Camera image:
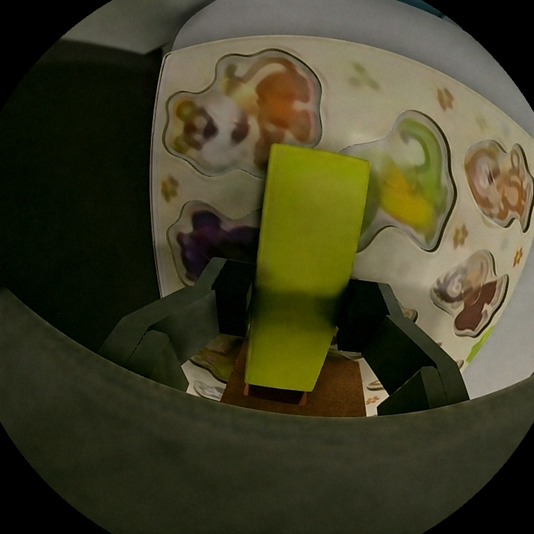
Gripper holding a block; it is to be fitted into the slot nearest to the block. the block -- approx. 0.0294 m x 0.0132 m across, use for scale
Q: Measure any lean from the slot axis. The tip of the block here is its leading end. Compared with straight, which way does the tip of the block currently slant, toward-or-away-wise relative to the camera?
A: Toward the camera

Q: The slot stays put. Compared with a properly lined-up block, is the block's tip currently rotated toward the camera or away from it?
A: The tip is rotated 8° toward the camera.

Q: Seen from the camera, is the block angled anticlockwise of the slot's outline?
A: Yes

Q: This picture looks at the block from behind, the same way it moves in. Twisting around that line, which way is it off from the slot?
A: Counterclockwise.

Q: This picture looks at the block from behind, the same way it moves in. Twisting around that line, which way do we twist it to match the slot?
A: Clockwise.

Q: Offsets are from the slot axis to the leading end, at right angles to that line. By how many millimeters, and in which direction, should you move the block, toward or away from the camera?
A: 1.6 mm away from the camera

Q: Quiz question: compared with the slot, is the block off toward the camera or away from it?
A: Toward it
